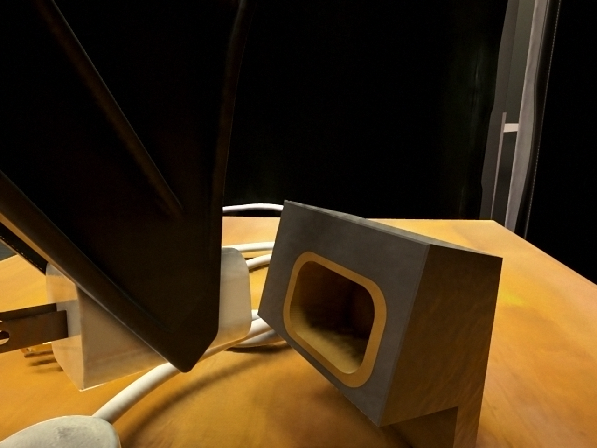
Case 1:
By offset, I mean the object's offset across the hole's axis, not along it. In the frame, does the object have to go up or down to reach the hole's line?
It has to go down in the frame.

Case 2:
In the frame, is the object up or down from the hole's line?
It's up from the line in the frame.

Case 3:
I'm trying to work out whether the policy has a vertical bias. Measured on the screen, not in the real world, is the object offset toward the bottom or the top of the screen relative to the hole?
Top

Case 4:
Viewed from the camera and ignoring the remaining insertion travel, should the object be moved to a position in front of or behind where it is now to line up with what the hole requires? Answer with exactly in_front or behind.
in_front

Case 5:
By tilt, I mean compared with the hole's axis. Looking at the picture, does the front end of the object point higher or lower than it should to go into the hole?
higher

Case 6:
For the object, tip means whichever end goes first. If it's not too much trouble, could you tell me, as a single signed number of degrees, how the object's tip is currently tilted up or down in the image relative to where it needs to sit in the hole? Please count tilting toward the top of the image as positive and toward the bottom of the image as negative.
+12.6°

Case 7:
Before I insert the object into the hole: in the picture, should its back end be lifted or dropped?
Lifted

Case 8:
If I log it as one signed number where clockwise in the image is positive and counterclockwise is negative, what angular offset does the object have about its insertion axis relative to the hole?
-14.4°

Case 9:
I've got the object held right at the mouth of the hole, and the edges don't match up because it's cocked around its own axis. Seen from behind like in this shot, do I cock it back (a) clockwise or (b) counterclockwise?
a

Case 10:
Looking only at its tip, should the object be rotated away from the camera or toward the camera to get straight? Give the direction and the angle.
Toward the camera, 5.5°
